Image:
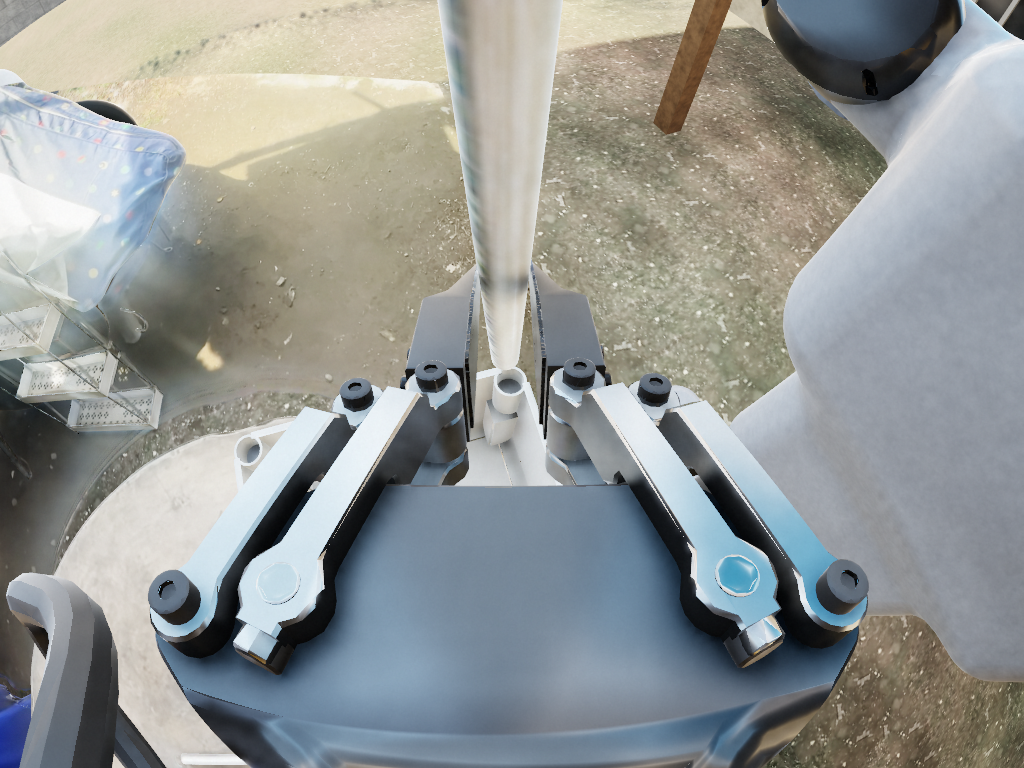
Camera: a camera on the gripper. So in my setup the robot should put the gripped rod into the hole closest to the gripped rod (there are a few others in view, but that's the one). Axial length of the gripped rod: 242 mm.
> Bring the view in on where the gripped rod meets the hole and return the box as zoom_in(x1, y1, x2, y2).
zoom_in(400, 270, 560, 430)
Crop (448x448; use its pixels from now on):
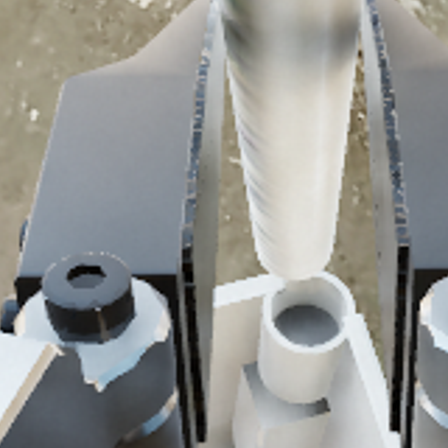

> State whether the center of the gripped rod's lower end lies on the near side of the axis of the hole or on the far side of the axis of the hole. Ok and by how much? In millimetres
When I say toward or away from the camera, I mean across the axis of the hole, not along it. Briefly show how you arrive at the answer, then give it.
Leading end at (294, 243), hole at (309, 310)
Gap along the axis ≈ 20.8 mm
Pushed straight in, it lands at (288, 287)
Its miss has a component of 20.0 px to the far side
Scale that way ≈ 4.66 px/mm
Offset = 20.0 / 4.66 = 4.3 mm
Final answer: 4.3 mm to the far side

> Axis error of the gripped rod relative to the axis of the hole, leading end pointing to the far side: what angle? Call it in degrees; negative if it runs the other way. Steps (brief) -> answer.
If it were straight, the gripped rod would be seen about 25° from end-on
It's seen about 11° from end-on
Its top leans 25 - 11 = 14° to the near side, so its leading end points to the far side
Final answer: 14

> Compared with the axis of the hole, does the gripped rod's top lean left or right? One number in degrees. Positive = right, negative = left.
-1

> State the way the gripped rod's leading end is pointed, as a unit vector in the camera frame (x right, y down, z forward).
[-0.01, 0.14, 0.99]

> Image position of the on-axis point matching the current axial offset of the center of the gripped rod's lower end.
(316, 267)
